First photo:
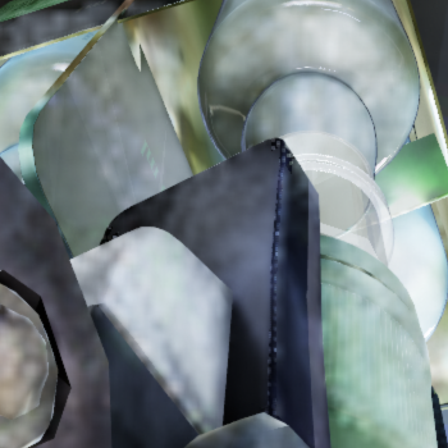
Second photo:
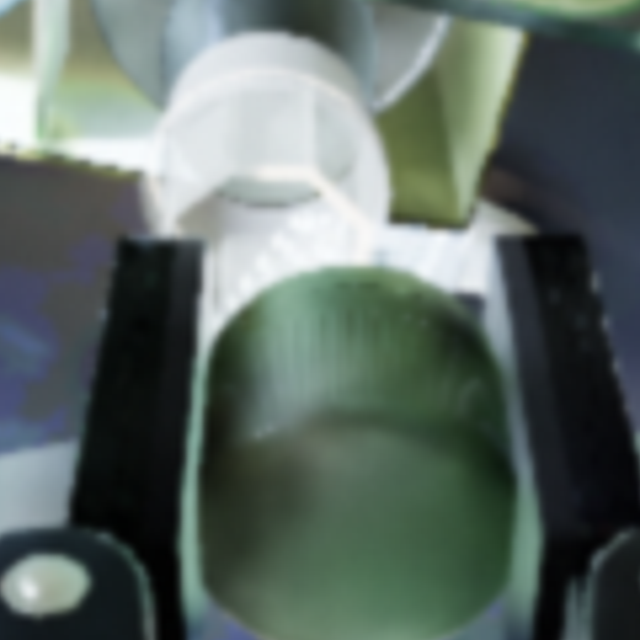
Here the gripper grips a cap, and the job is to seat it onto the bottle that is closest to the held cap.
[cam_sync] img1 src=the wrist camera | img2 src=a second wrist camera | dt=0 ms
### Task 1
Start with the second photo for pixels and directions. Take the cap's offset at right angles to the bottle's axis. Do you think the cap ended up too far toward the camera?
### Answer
No

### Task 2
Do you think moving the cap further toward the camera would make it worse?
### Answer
No

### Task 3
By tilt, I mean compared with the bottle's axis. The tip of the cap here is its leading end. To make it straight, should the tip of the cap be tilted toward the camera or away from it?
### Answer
The tip should be tilted 4.0° toward the camera.

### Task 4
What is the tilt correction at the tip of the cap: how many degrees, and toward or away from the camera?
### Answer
4.0° toward the camera

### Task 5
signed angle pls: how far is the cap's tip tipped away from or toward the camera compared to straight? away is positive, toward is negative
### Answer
+4.0°

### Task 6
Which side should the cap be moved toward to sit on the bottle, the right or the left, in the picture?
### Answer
left

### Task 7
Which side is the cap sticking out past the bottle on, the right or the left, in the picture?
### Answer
right
